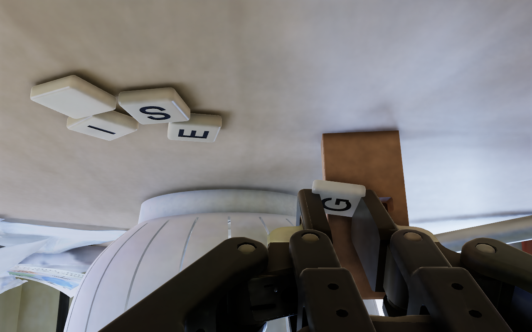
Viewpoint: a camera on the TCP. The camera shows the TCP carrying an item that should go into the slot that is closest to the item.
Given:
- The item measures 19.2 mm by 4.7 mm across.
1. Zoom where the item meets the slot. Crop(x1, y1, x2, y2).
crop(220, 102, 450, 332)
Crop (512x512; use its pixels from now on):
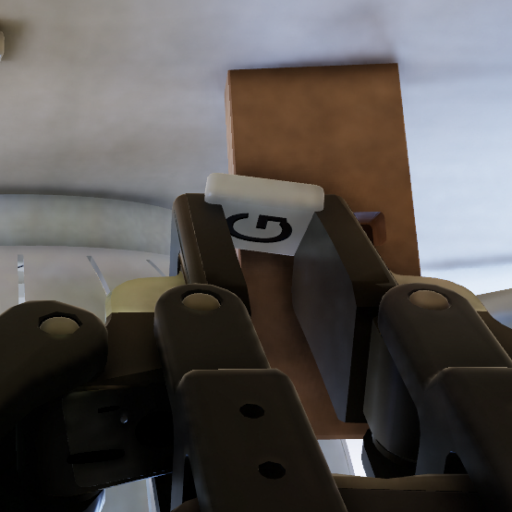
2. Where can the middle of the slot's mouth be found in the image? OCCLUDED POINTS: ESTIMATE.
(327, 230)
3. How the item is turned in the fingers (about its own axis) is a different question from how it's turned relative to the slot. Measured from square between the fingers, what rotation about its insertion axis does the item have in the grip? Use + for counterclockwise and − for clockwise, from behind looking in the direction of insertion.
-9°
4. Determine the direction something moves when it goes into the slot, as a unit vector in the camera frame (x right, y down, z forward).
[0.07, 0.28, 0.96]
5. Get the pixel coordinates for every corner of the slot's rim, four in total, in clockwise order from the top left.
(268, 215), (384, 211), (387, 245), (271, 249)
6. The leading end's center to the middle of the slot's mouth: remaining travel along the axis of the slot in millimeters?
Hard to tell from nearly end-on: probably 0 to 6 mm. A side view would help.
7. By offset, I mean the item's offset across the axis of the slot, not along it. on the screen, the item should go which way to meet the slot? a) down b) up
b
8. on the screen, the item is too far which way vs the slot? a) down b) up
a
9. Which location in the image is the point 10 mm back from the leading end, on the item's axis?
(258, 215)
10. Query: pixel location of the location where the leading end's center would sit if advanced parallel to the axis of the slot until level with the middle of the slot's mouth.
(250, 243)
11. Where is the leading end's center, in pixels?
(251, 240)
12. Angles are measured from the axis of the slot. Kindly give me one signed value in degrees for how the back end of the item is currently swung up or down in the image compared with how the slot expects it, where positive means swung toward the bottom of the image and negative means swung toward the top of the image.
-15°
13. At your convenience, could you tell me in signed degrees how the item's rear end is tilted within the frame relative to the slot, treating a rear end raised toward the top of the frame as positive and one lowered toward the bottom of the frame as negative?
+15°
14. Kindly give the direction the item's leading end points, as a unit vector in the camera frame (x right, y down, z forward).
[0.01, 0.52, 0.85]
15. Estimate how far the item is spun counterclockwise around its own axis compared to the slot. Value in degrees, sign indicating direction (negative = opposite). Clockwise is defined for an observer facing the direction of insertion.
-9
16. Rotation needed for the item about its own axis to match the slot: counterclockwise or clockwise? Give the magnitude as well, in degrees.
Counterclockwise, 9 degrees
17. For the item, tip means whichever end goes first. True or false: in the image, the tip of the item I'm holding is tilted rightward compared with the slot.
False
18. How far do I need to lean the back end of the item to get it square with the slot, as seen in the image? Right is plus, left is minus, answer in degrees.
-3°
